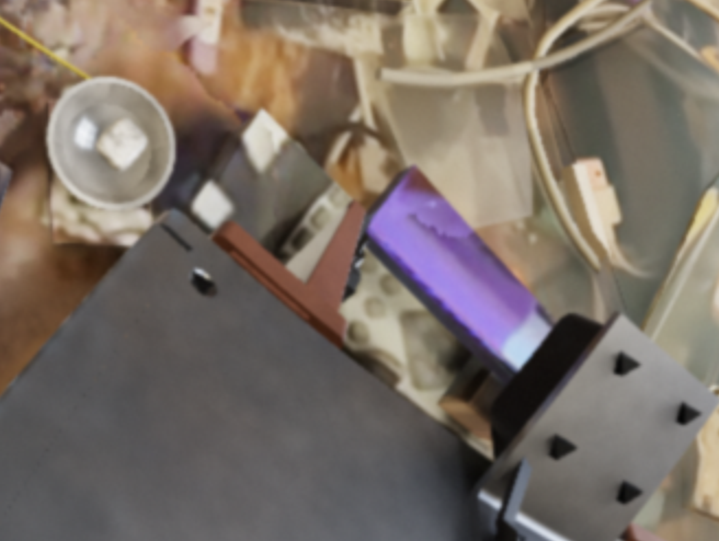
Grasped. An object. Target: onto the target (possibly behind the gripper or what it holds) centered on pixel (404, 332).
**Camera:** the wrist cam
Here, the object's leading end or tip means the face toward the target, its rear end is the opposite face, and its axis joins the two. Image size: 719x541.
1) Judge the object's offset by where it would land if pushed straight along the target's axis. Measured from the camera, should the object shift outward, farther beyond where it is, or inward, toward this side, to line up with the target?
Inward

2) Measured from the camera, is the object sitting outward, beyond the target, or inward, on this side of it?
Outward

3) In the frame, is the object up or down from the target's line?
It's up from the line in the frame.

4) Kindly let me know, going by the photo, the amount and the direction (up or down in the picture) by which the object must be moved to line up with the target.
Down, 10.3 mm

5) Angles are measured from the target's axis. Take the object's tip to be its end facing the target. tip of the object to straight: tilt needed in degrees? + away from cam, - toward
-5°

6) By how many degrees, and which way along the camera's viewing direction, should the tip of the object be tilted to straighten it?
5° toward the camera

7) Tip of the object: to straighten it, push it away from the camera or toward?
Toward
